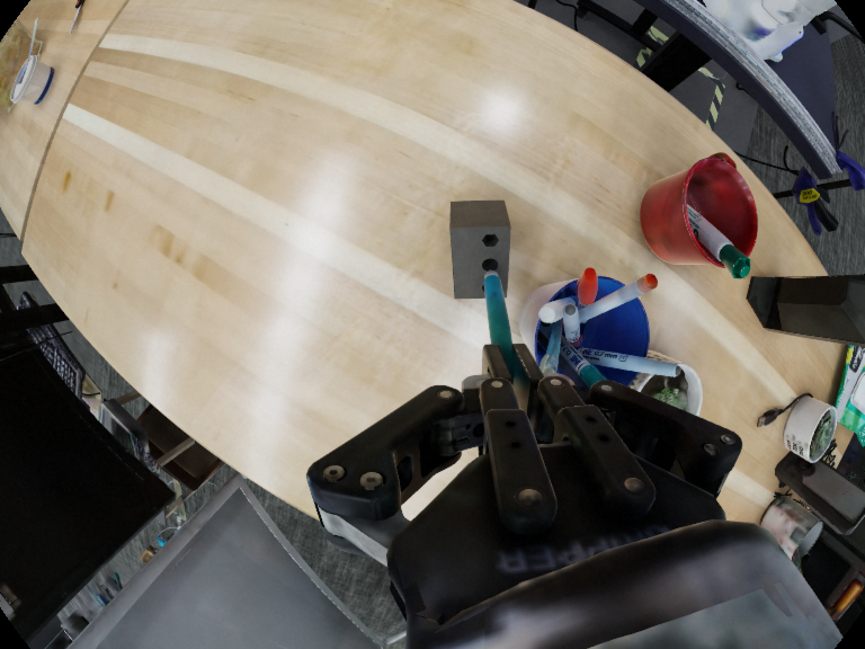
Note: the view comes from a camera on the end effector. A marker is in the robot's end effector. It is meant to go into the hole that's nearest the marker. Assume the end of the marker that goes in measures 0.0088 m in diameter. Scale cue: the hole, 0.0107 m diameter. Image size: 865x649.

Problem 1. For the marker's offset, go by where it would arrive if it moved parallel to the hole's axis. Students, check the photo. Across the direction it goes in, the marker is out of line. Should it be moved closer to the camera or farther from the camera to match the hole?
Closer
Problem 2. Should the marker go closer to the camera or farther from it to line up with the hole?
Closer
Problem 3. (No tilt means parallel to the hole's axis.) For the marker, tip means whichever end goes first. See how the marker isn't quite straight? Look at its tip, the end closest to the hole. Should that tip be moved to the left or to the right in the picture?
Right
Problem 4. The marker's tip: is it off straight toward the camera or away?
Away, by 7°.
